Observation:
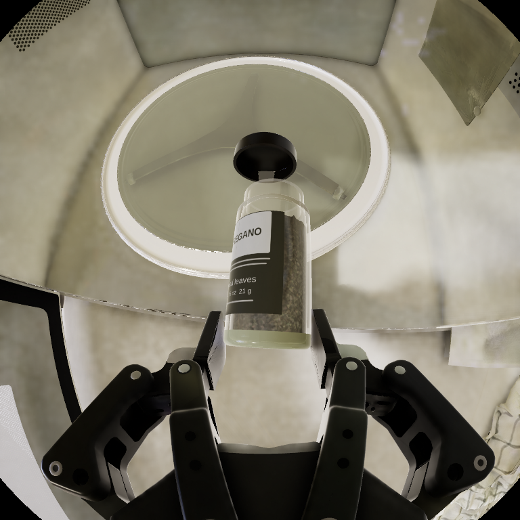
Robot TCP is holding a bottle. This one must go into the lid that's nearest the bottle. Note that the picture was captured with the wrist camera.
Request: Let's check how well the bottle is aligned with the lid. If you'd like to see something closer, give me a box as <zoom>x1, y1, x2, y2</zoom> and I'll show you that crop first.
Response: <zoom>110, 110, 430, 430</zoom>
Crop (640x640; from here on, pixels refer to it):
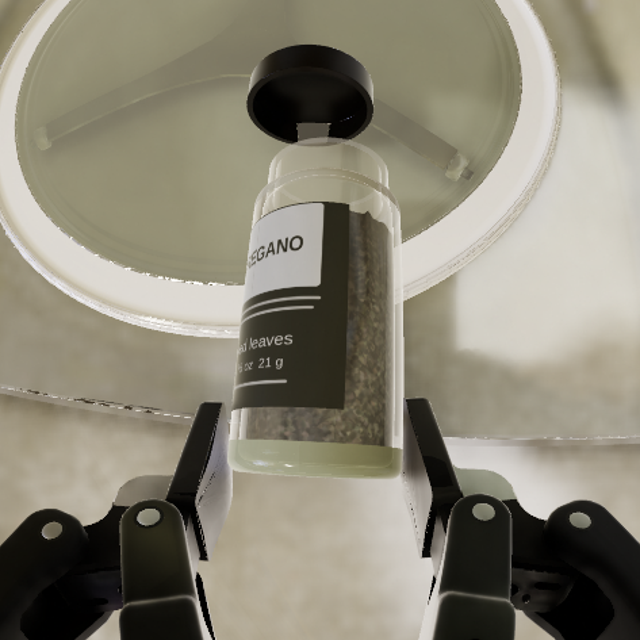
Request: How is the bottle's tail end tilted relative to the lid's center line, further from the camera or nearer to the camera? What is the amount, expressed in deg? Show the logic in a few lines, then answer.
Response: If it were straight, the bottle would be seen about 58° from end-on
It's seen about 53° from end-on
Its tail end leans 58 - 53 = 5° nearer to the camera, so its leading end points further from the camera
Answer: nearer, 5 deg
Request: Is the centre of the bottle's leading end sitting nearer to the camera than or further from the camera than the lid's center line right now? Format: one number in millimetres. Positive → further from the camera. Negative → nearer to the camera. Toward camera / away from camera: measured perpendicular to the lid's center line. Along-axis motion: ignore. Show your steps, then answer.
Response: Leading end at x=328, y=176, lid at x=309, y=111
Gap along the axis ≈ 28.5 mm
Pushed straight in, it lands at x=331, y=108
Its miss has a component of 4.4 px nearer to the camera
Scale that way ≈ 1.8 px/mm
Offset = 4.4 / 1.8 = 2.4 mm
Answer: -2.4
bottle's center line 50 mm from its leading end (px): x=322, y=327
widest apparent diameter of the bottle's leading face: 118 px
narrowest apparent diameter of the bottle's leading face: 70 px
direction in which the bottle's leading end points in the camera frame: [0.06, -0.93, 0.36]
